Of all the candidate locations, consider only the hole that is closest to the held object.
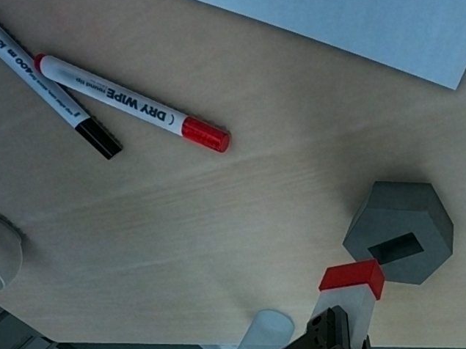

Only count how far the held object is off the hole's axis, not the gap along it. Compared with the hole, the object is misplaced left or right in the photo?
Left

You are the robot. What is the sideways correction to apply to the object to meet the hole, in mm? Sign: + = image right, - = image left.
+23 mm

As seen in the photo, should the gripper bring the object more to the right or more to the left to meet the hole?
It should bring it more to the right.

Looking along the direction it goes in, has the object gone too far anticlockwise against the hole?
No

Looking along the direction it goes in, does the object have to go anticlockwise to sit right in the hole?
Yes

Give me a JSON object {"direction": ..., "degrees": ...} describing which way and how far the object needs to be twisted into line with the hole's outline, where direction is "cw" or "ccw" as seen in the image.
{"direction": "ccw", "degrees": 9}

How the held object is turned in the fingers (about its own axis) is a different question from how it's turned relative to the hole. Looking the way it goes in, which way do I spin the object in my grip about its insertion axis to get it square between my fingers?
Counterclockwise

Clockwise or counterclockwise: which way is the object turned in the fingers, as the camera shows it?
clockwise

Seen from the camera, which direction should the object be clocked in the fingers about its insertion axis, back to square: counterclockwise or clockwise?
counterclockwise
